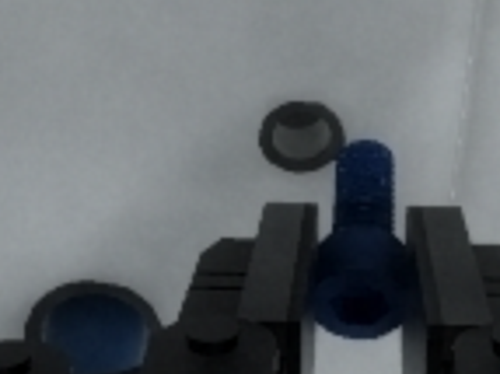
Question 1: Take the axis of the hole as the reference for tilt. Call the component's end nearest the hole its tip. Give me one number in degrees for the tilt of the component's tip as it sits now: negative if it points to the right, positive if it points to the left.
-8°
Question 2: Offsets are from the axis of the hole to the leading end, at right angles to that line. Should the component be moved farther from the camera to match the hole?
Yes
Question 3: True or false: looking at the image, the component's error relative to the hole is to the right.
True
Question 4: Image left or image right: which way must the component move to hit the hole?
Image left
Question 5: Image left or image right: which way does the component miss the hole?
Image right
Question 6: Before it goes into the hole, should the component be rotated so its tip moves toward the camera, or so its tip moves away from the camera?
It should be rotated so its tip moves away from the camera.
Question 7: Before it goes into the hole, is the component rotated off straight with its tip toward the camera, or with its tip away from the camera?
It's rotated with its tip toward the camera.
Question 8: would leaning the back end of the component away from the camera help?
no
